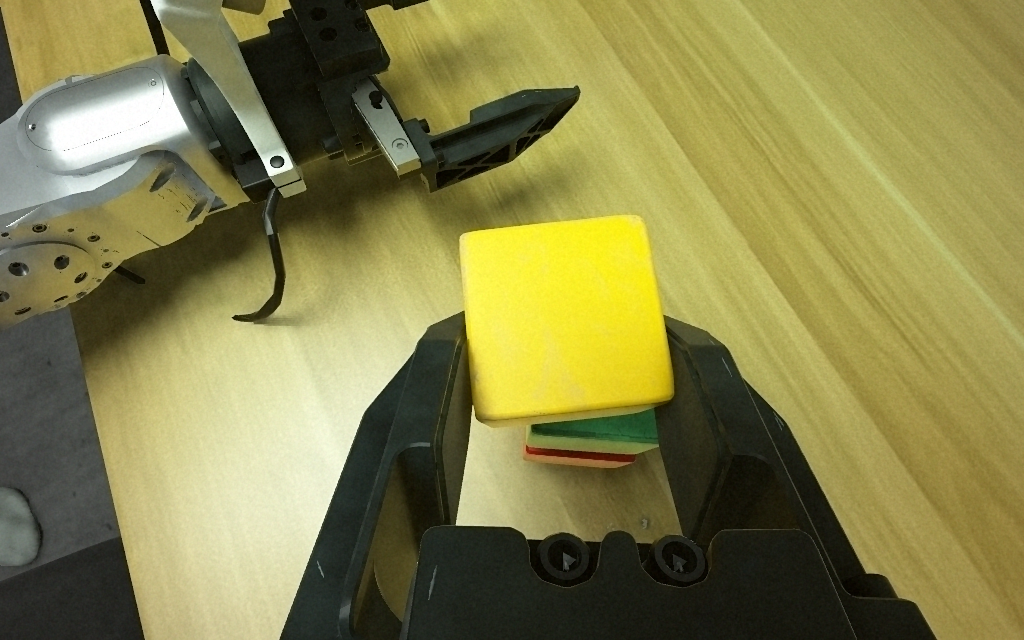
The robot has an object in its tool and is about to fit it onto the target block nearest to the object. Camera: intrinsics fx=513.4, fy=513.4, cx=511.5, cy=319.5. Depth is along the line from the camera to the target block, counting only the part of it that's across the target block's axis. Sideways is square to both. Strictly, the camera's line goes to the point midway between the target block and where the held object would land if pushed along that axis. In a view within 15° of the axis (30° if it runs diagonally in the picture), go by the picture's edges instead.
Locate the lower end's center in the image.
[554, 348]

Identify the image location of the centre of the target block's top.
[601, 370]

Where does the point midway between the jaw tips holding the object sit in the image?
[561, 318]

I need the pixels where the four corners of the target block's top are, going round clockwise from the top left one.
[537, 303], [667, 311], [671, 444], [529, 434]

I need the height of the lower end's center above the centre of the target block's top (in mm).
12 mm

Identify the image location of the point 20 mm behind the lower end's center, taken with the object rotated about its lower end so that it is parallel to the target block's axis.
[562, 325]

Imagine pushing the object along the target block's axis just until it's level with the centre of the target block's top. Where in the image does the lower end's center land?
[551, 359]

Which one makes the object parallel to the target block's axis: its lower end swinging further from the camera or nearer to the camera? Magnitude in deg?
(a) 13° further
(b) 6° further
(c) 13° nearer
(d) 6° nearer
d

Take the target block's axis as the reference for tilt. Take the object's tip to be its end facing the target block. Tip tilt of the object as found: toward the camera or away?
As found, the tip is tilted 6° away from the camera.

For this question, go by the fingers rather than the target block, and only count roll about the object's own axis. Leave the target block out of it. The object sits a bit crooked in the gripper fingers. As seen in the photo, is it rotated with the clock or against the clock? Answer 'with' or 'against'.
against

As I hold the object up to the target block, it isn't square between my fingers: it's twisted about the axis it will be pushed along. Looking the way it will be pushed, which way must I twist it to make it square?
Clockwise

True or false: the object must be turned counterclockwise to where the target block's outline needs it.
False

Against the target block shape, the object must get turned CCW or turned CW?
CW
